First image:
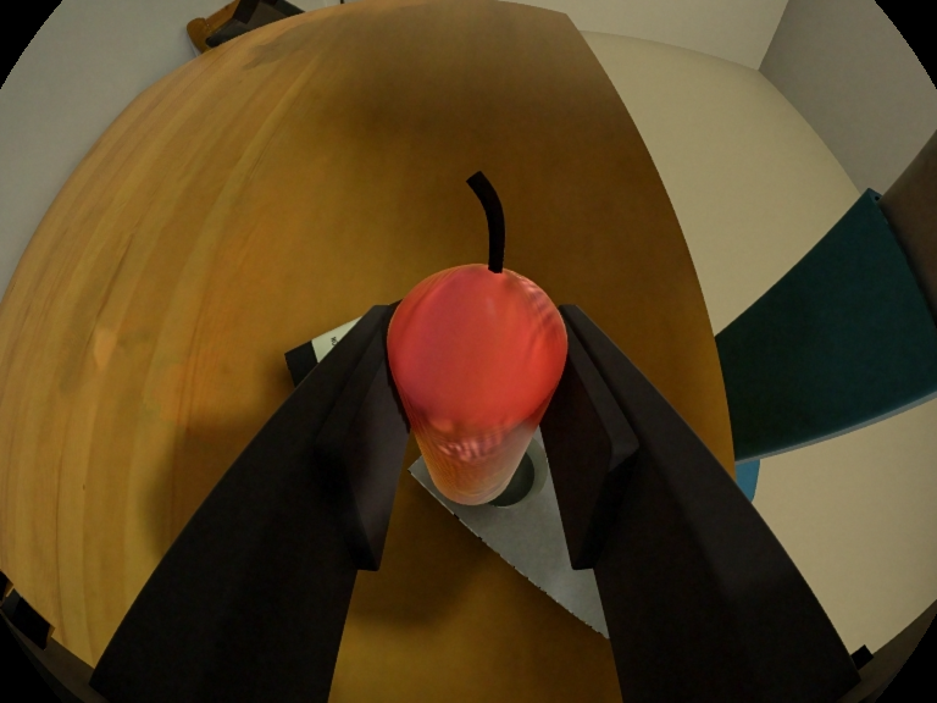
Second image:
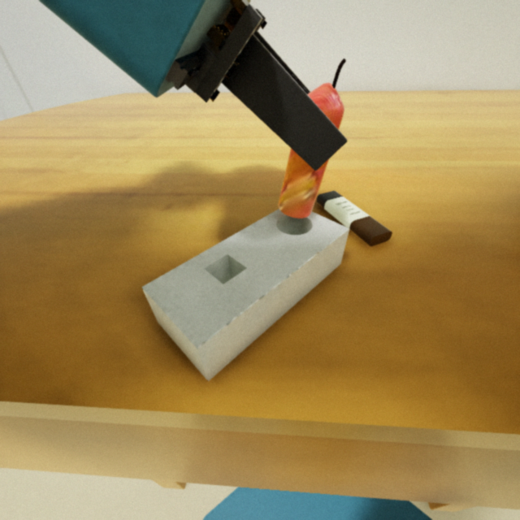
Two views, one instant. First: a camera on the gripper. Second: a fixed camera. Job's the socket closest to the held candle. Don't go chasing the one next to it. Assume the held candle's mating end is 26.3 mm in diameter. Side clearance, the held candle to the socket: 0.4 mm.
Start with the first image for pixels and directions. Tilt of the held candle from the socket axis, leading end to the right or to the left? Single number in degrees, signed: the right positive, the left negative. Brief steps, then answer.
Leading end at (471, 464)
50 mm back along its center line: (472, 395)
If it were straight, that would be at (470, 439)
The difference has a component of 2.5 px to the right
At about 5.42 px/mm, that's 2.5 / 5.42 = 0.5 mm
Its tail end leans asin(0.5 / 50) = 1° that way, so its leading end points to the left
Final answer: -1
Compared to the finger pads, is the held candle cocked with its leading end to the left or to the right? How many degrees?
Left, 1°
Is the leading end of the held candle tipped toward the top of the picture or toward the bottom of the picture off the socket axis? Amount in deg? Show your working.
Leading end at (471, 464)
50 mm back along its center line: (472, 395)
If it were straight, that would be at (470, 439)
The difference has a component of 45.0 px toward the top of the picture
At about 5.26 px/mm, that's 45.0 / 5.26 = 8.6 mm
Its tail end leans asin(8.6 / 50) = 10° that way, so its leading end points toward the bottom of the picture
Final answer: Down, 10°
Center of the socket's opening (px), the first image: (507, 467)
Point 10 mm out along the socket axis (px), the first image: (510, 465)
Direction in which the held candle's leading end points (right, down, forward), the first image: [0.00, 0.54, 0.84]
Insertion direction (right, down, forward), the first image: [0.01, 0.39, 0.92]
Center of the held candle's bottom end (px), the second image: (294, 208)
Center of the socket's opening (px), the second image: (294, 224)
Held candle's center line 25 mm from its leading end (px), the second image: (303, 178)
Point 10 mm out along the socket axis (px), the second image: (295, 212)
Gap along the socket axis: 6.1 mm
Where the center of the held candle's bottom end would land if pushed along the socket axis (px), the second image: (294, 215)
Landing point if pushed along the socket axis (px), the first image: (471, 466)
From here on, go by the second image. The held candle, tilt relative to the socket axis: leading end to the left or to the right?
Left
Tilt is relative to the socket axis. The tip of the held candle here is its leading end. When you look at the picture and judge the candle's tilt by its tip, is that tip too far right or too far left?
The tip is too far left.
